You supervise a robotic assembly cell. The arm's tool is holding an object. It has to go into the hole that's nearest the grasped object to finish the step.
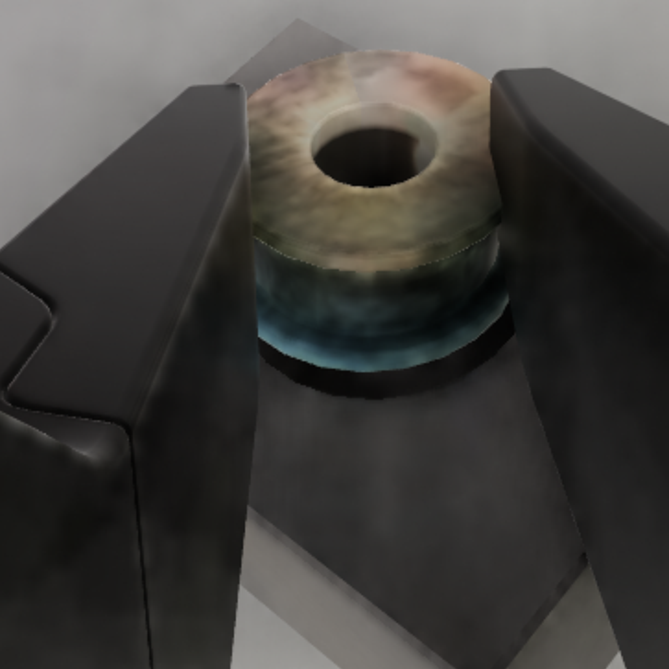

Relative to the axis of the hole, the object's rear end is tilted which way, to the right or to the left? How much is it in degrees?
6.2° right
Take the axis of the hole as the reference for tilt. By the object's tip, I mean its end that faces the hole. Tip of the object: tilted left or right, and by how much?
Left by 6.2°
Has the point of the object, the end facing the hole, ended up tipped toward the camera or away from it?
Toward the camera
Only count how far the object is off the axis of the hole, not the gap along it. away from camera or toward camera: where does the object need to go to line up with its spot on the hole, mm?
away from camera, 2.7 mm
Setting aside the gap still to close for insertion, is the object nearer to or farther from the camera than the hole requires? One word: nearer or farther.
nearer
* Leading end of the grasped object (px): (371, 258)
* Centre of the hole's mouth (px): (384, 267)
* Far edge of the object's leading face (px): (347, 159)
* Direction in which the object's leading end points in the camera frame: [0.09, 0.80, 0.59]
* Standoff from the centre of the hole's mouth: 4.8 mm
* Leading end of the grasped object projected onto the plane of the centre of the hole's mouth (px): (380, 296)
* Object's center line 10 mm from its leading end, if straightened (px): (351, 172)
